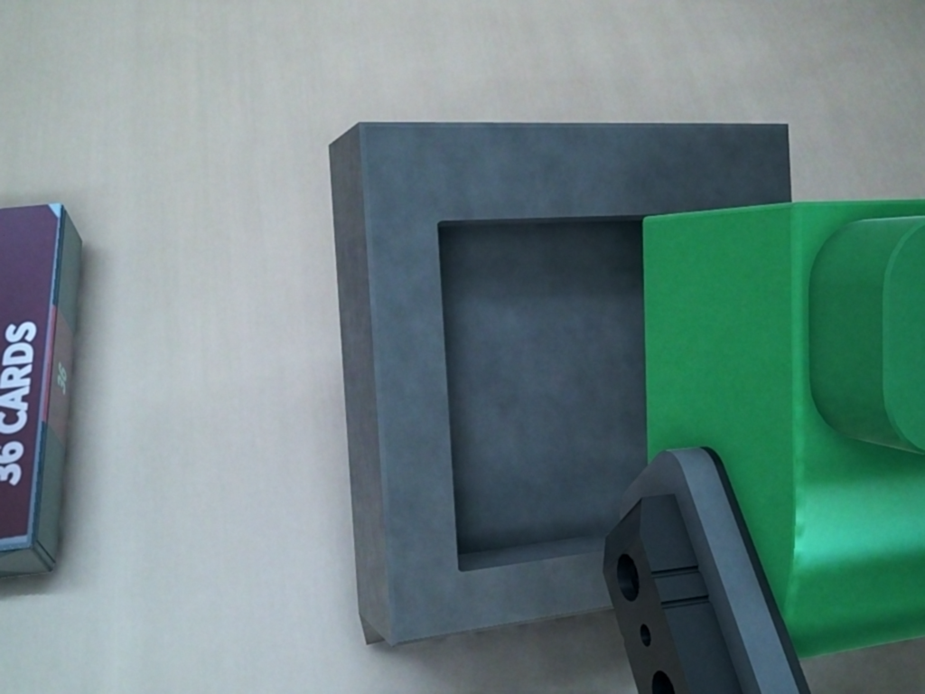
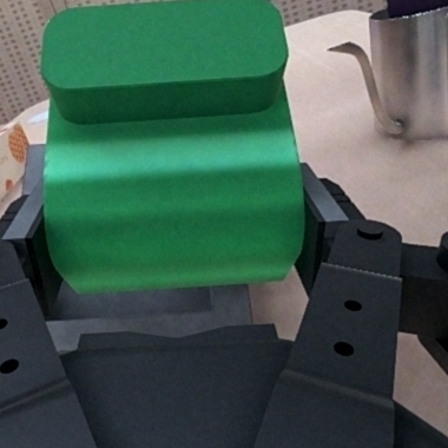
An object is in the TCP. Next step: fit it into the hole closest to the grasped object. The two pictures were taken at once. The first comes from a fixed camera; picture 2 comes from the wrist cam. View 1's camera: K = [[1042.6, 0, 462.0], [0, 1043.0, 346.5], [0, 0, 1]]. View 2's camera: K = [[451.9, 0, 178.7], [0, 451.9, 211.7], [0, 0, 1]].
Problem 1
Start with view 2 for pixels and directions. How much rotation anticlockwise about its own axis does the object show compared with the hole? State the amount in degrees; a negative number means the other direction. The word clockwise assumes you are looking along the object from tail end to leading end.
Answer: 0

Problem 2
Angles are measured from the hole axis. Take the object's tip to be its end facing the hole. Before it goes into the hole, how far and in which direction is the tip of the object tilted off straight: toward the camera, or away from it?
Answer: 3° away from the camera

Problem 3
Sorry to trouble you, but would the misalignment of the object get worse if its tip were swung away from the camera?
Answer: Yes

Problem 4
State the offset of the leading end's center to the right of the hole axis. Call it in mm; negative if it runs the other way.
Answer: +19.1

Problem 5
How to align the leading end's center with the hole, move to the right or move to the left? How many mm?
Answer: left, 19.1 mm

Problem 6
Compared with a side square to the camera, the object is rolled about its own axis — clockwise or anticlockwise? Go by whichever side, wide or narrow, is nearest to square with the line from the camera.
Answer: clockwise

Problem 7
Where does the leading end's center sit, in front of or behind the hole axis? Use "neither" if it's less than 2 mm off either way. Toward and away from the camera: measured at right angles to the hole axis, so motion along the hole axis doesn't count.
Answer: in front

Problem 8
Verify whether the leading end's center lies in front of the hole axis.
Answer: yes

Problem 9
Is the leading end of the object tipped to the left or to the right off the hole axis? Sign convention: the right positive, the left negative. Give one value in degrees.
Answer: +2

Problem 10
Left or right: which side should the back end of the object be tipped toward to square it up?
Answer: Right

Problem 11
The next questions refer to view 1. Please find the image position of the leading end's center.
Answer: (813, 402)

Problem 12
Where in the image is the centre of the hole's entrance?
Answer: (604, 383)

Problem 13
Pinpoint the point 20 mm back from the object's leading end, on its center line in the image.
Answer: (899, 419)

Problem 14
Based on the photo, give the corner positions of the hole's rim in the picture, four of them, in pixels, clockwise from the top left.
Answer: (437, 220), (737, 211), (753, 527), (458, 572)

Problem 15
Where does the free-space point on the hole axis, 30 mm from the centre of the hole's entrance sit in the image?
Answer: (690, 392)

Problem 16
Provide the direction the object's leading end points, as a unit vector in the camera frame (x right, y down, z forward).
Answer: [-0.32, -0.07, 0.95]

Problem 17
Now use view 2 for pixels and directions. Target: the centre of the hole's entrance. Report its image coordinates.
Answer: (127, 237)

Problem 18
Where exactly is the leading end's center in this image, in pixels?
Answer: (175, 195)

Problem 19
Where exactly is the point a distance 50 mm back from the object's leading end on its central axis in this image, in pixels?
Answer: (165, 94)

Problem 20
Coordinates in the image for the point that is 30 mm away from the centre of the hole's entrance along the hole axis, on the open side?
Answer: (118, 200)

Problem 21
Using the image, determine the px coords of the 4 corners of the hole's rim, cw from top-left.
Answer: (53, 175), (200, 166), (214, 310), (41, 321)

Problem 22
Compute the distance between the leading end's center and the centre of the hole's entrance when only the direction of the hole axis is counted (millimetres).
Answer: 36.1 mm

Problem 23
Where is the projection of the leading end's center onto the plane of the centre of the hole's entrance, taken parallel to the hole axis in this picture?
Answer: (176, 241)

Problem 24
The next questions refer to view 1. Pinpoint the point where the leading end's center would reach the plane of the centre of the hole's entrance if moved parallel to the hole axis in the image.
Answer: (693, 390)
